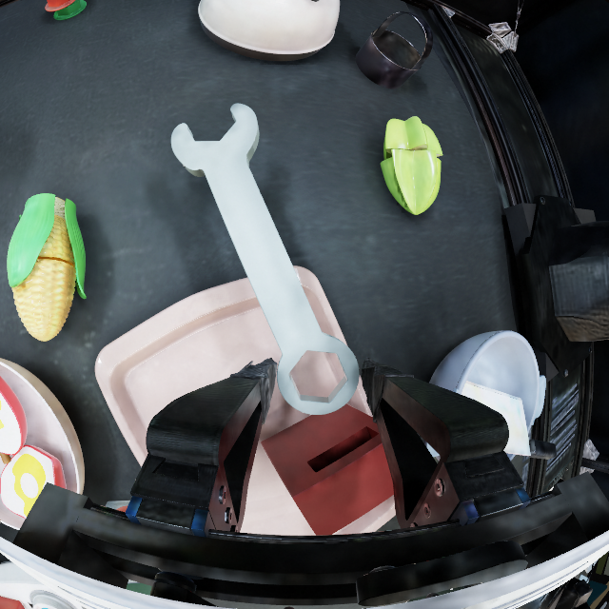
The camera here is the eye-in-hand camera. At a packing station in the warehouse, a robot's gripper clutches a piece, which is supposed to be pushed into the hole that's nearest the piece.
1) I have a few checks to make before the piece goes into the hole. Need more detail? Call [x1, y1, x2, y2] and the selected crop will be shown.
[140, 160, 500, 520]
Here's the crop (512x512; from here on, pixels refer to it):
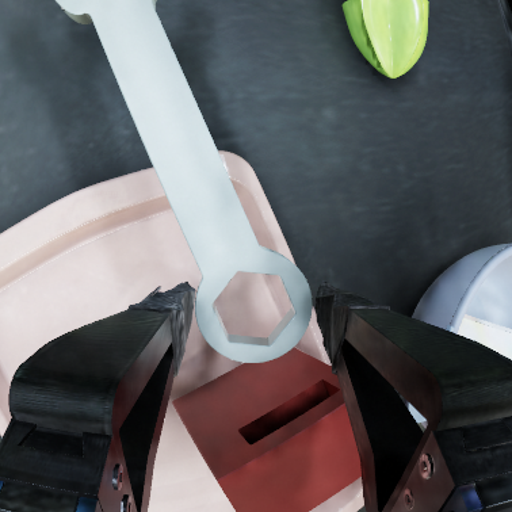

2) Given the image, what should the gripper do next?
Tilt the piece's rear end 3 degrees towards the camera, pivoting on its leading end. Roll it 17 degrees counterclockwise, as seen from its rear end. Move the piece 3.8 mm left. Then slide it straight in.

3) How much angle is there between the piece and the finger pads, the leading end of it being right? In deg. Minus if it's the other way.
26

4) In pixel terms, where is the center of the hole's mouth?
[288, 411]

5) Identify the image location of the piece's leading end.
[275, 353]

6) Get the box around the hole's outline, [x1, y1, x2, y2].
[237, 379, 340, 445]

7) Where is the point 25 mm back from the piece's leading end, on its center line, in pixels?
[245, 288]

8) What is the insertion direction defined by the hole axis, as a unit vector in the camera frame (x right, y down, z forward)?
[0.38, 0.92, 0.09]

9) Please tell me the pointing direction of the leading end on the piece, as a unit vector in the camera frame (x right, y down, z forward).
[0.41, 0.91, 0.03]

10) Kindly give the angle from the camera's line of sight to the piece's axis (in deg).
69

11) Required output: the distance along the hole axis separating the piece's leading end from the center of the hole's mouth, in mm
23.2

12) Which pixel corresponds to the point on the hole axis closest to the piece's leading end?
[265, 358]

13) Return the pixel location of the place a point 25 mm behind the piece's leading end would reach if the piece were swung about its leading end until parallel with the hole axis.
[247, 288]

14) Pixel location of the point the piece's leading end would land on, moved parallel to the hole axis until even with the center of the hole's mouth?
[298, 406]
